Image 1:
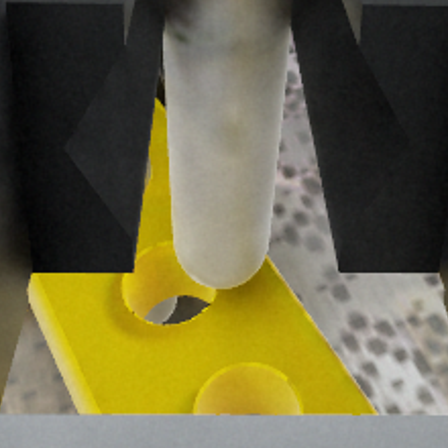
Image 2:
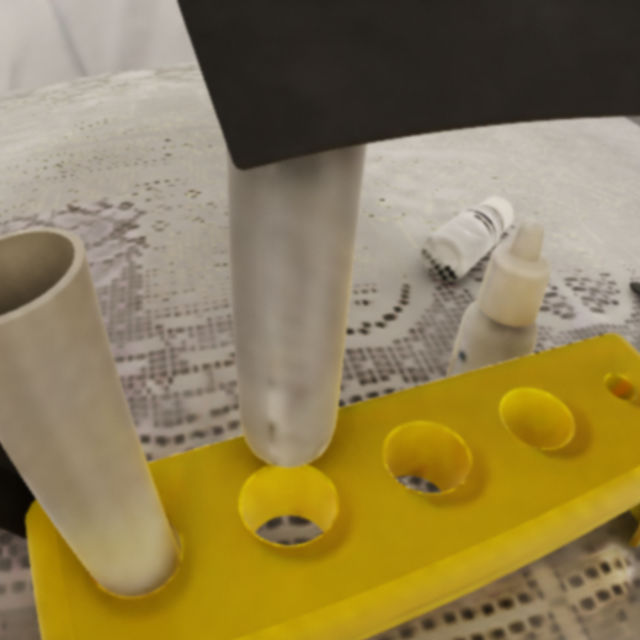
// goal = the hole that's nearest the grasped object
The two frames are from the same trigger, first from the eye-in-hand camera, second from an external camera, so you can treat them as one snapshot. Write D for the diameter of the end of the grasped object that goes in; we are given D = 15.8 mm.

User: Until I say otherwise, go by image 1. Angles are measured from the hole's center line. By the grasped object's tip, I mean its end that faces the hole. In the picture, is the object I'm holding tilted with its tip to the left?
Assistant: Yes
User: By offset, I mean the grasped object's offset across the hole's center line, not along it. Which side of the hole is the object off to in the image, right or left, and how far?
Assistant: Right, 9.1 mm
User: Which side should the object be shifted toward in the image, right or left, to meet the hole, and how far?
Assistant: Left, 9.1 mm
